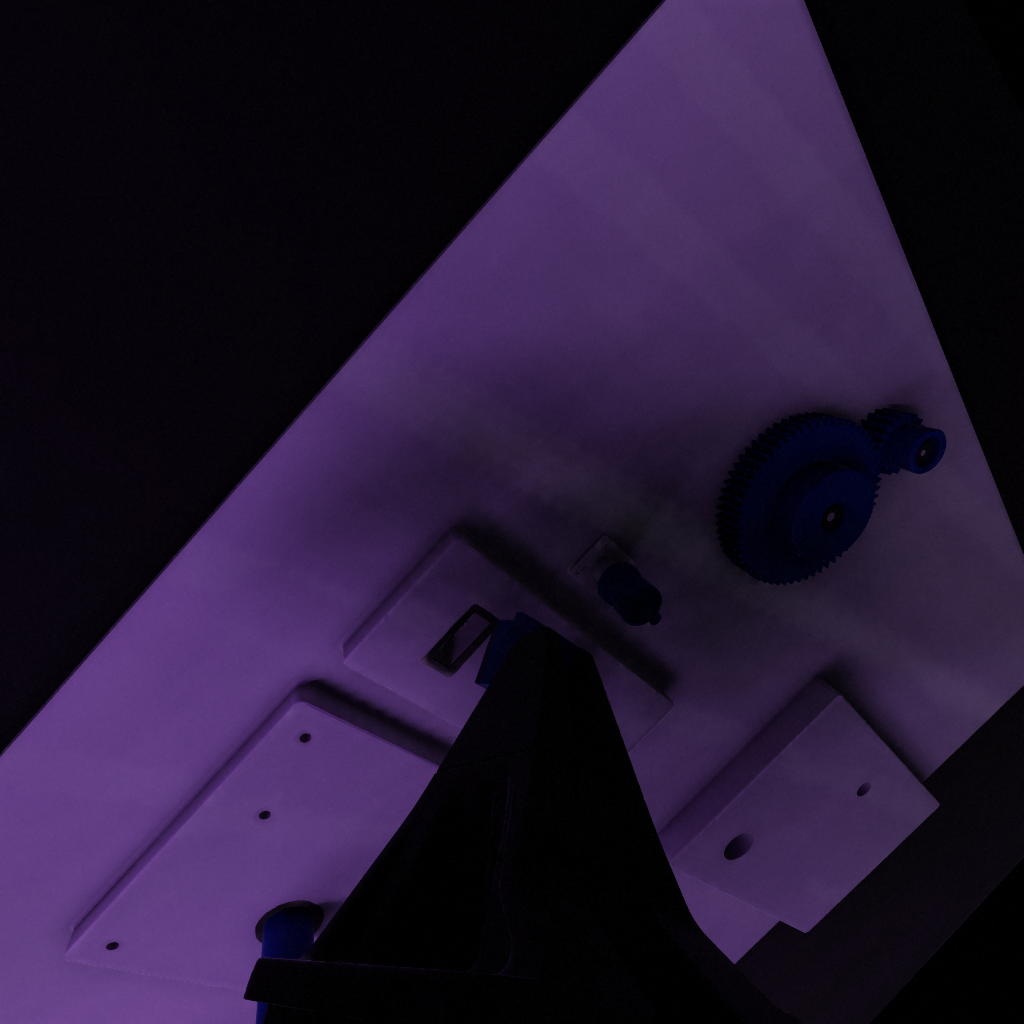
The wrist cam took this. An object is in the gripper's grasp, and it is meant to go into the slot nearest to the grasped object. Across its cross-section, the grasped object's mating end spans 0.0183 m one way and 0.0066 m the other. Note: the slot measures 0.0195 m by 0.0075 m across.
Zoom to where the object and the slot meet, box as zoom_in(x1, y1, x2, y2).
zoom_in(370, 560, 540, 730)
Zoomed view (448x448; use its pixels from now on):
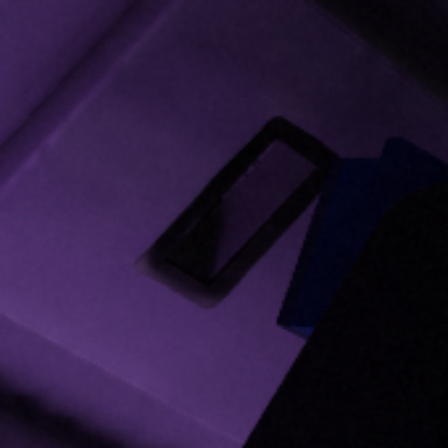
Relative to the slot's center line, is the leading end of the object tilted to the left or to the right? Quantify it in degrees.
33° left
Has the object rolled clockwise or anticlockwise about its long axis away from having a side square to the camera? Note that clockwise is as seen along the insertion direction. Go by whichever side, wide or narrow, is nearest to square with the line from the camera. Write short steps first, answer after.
Across its leading end, its midline runs from (297, 336) to (353, 171)
Square to the camera, that would run from (322, 342) to (330, 163)
So it's rolled about 21° clockwise
Answer: clockwise
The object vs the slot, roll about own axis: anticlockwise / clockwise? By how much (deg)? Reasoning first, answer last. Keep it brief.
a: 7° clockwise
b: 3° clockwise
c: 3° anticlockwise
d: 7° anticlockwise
Across its leading end, its midline runs from (297, 336) to (353, 171)
Matched to the slot, that would run from (294, 334) to (356, 173)
So it's rolled about 3° anticlockwise
Answer: c
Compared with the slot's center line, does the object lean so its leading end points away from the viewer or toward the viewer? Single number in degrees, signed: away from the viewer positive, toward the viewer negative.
20
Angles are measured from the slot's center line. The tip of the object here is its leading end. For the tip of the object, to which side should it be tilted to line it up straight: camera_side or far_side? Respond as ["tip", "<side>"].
["tip", "camera_side"]
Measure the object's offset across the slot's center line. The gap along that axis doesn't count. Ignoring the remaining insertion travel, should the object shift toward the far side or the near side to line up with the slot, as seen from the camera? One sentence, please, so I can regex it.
It should shift toward the far side.
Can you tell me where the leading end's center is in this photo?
(326, 251)
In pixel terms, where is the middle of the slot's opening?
(242, 213)
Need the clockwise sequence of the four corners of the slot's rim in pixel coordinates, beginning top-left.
(276, 137), (321, 168), (209, 288), (162, 259)
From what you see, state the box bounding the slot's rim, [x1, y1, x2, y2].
[162, 137, 321, 288]
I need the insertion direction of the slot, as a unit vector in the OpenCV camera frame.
[-0.31, -0.36, 0.88]
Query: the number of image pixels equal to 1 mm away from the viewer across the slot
7.0
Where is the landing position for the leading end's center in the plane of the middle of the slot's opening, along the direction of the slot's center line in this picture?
(288, 170)
